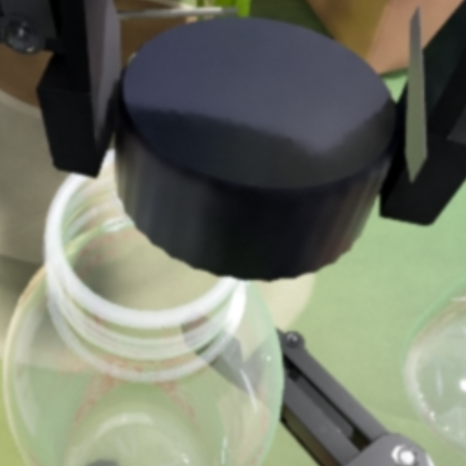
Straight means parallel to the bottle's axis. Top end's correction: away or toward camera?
toward

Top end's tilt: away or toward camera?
away

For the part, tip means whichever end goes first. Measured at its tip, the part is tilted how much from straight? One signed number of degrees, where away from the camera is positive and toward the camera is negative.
-10°

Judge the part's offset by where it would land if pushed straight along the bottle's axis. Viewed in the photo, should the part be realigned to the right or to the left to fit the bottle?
Left

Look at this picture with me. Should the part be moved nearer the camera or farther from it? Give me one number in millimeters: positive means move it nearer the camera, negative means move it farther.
+8.2 mm
